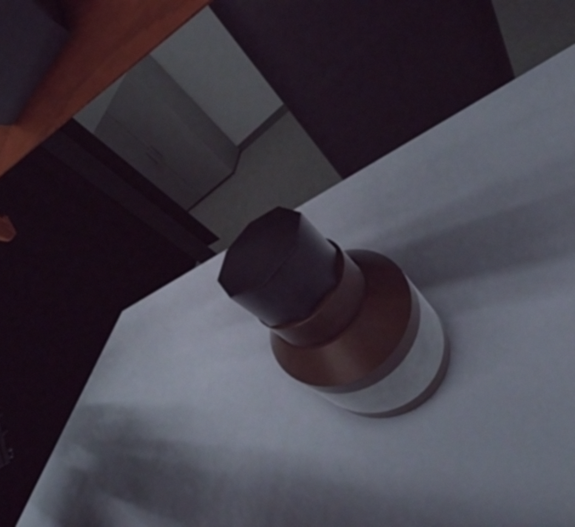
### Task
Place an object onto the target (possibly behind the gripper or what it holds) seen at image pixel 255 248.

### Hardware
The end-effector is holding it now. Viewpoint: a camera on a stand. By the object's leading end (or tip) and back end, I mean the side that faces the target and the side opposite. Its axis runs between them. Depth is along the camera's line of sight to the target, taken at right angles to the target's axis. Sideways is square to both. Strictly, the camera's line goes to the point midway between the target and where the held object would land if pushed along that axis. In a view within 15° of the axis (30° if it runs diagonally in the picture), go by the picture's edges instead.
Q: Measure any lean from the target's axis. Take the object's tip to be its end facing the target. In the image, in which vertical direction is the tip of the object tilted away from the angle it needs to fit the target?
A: Down

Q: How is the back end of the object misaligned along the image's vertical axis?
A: Tilted up

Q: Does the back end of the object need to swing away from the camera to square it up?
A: Yes

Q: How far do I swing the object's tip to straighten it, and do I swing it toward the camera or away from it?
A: 14°, toward the camera

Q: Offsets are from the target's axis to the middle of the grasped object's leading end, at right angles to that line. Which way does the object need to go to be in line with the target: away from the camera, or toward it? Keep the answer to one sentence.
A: It needs to go away from the camera.

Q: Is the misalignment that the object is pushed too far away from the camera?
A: No

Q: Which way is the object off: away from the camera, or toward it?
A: toward
